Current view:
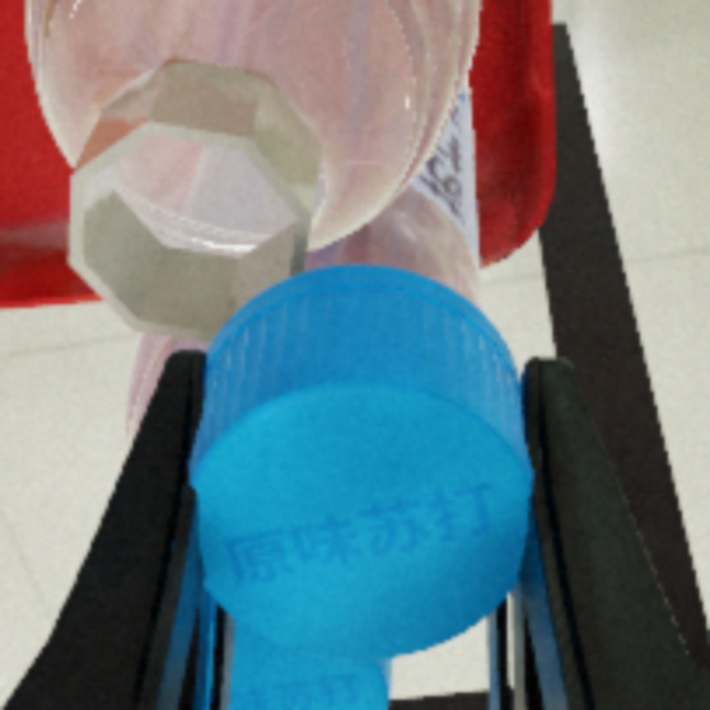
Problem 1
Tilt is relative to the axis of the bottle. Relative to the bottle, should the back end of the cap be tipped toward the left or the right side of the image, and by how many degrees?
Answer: Toward the left side, 2 degrees
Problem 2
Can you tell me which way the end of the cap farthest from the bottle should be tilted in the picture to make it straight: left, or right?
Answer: Left
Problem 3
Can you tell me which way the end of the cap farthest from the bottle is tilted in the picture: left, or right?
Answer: Right
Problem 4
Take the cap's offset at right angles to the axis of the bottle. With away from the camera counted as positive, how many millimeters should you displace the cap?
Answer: -6.5 mm
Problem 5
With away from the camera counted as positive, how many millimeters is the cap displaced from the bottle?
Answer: 6.5 mm
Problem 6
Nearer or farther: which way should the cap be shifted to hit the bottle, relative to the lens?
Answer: Nearer
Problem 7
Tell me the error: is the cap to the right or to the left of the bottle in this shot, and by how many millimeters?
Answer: To the right, 19.3 millimeters
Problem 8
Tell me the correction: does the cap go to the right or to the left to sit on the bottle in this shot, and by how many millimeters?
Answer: To the left, 19.3 millimeters
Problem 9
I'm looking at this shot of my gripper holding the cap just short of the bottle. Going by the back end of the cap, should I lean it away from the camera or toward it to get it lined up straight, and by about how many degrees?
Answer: Away from the camera, 4°
